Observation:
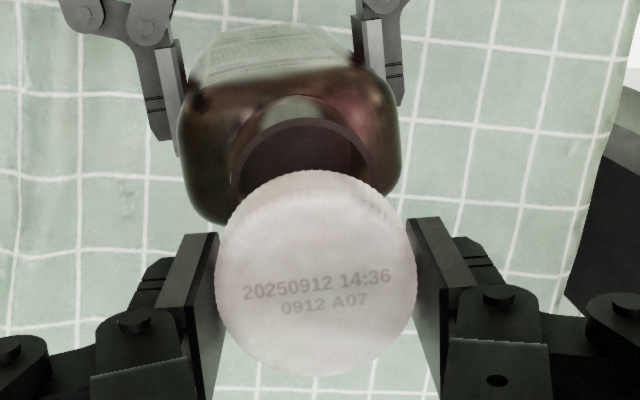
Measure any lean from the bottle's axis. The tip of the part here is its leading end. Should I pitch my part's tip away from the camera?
No.
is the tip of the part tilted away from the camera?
yes
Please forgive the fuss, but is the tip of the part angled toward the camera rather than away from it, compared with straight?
No
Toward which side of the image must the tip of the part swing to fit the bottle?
Left
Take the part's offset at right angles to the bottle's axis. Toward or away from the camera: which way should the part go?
Toward the camera
